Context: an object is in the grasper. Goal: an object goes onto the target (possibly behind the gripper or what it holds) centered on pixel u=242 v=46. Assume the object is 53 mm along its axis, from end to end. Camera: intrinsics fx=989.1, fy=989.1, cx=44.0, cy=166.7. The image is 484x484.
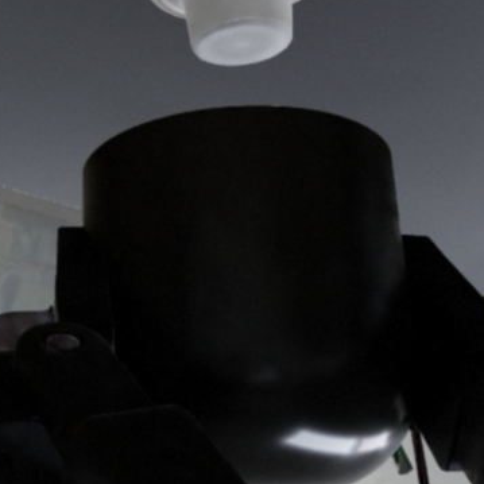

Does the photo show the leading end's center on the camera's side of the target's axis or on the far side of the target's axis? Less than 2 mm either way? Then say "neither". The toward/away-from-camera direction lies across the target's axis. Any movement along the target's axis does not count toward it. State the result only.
far side

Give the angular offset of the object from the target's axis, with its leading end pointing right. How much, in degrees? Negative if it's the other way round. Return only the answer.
2

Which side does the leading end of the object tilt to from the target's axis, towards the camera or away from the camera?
away

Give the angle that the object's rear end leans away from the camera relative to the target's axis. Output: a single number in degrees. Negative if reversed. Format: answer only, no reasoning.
-4

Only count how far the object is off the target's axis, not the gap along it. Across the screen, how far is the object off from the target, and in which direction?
3.8 mm to the left

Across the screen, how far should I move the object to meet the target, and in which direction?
3.8 mm to the right
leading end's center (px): (233, 173)
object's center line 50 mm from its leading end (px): (252, 474)
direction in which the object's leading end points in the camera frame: [0.02, -0.92, 0.40]
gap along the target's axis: 22.1 mm
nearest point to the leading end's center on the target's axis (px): (255, 164)
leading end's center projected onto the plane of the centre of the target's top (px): (221, 57)
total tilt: 5 degrees
